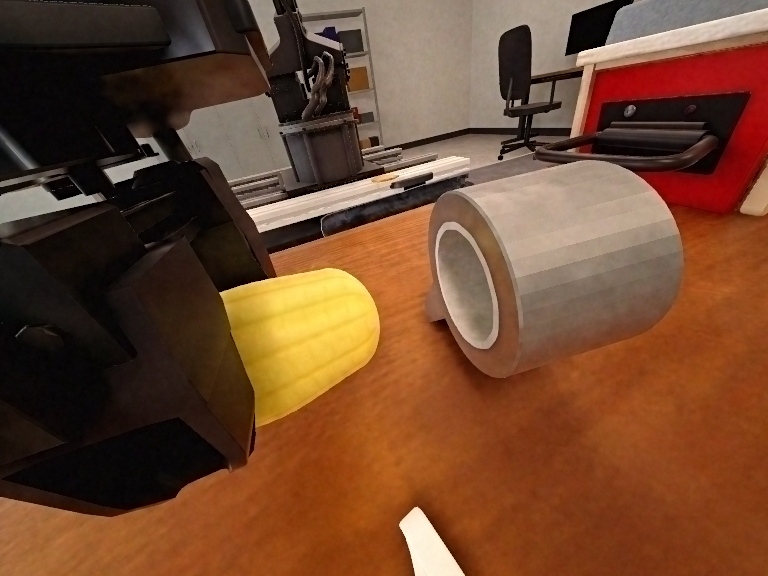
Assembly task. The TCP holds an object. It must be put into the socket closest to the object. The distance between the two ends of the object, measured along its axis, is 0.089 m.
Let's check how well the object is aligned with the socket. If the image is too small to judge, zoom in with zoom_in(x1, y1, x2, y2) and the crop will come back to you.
zoom_in(140, 20, 570, 450)
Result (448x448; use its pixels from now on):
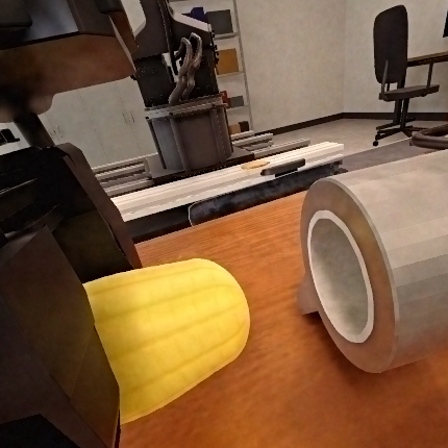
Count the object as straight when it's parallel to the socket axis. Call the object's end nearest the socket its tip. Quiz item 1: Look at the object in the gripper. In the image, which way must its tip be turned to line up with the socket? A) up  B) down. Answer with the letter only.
B
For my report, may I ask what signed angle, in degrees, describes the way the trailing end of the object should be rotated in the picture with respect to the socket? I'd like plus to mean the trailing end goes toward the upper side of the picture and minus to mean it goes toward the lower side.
+5°
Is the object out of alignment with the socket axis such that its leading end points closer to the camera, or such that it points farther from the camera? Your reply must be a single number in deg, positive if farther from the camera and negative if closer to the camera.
6
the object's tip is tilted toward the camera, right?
no
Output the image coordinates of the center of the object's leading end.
[245, 299]
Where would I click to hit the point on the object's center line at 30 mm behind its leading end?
[134, 339]
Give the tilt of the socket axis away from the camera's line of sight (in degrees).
69°
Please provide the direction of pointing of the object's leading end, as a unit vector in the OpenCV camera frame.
[0.92, -0.32, 0.21]
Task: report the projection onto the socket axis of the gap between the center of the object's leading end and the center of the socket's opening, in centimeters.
2.62 cm
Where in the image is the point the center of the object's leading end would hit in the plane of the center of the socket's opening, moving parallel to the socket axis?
[334, 275]
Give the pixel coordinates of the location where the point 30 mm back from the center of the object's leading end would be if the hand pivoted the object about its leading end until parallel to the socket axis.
[135, 329]
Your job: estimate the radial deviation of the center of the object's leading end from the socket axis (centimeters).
0.08 cm
